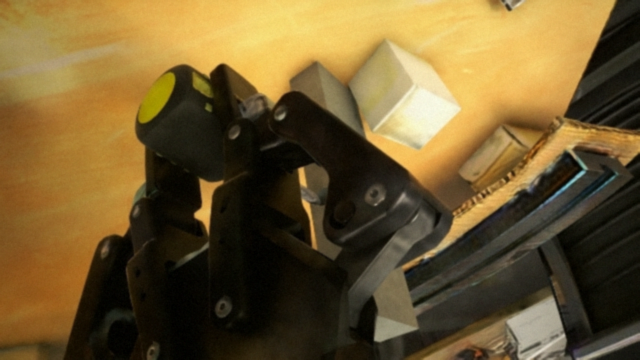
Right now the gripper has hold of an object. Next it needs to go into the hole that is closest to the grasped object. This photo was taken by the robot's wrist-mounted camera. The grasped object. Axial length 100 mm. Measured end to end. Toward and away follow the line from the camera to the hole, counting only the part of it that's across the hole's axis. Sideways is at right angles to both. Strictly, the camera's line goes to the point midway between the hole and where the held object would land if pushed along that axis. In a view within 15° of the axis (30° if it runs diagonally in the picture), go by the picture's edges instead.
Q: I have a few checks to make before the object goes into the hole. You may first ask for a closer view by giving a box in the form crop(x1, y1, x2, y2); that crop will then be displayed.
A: crop(260, 170, 360, 270)
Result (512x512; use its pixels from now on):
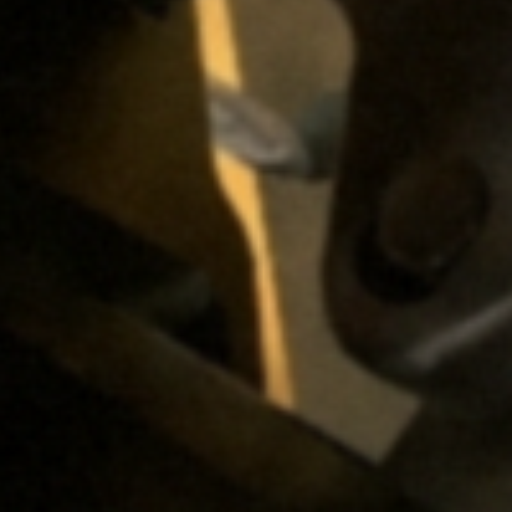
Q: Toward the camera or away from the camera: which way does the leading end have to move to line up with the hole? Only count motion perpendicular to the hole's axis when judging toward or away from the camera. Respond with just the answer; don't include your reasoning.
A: Away
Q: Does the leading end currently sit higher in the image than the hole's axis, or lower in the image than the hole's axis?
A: Lower
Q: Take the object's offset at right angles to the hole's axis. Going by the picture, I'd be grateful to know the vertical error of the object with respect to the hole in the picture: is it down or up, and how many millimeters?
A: Down, 3.8 mm
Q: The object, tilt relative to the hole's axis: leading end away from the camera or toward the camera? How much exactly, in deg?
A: Toward, 3°
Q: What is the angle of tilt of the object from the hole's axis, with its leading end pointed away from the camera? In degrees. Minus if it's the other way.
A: -3
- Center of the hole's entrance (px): (324, 135)
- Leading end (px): (306, 169)
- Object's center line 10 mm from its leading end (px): (243, 128)
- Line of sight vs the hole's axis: 43°
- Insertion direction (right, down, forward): [0.60, 0.37, 0.71]
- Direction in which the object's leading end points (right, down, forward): [0.61, 0.43, 0.66]
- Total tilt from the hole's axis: 4°
